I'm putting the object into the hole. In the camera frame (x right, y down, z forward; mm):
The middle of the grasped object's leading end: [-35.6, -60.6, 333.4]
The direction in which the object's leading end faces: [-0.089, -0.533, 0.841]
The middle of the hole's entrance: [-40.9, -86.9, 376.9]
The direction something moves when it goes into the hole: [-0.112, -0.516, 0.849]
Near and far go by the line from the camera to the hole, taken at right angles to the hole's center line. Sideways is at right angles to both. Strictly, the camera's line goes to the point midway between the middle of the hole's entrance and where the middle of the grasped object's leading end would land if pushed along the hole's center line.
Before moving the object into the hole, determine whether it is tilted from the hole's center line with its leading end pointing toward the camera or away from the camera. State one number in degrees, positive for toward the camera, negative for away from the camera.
1
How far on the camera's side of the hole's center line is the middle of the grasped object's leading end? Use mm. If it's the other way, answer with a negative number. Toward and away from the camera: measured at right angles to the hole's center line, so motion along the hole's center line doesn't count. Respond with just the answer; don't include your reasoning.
0.2
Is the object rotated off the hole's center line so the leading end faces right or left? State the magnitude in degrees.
1° right
